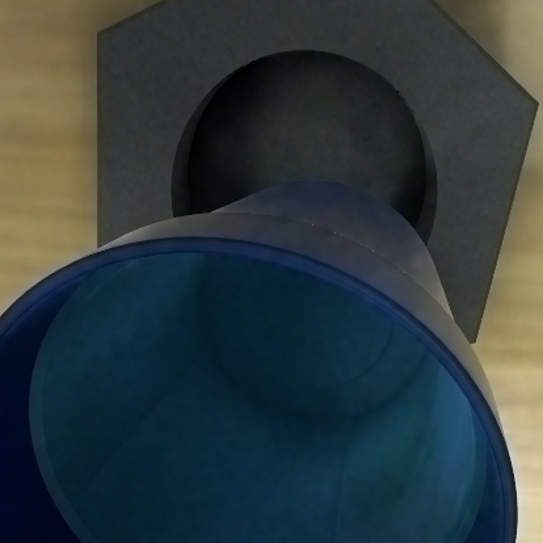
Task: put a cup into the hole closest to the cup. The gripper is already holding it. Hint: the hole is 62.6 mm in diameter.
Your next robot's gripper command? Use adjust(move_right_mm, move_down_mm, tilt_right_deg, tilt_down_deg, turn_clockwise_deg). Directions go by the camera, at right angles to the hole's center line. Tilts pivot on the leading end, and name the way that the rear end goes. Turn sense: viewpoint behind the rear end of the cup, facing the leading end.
adjust(-3.3, -18.7, 8, -2, 0)
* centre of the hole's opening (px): [303, 202]
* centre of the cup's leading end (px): [315, 309]
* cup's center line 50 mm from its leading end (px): [271, 412]
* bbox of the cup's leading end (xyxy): [195, 178, 441, 419]
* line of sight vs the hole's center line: 11 degrees

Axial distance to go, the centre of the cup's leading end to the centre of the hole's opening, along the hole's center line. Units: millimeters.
Hard to tell from nearly end-on: about 12 to 32 mm. A look from the side would help.
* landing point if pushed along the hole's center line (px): [317, 281]
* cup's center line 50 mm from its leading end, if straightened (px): [310, 405]
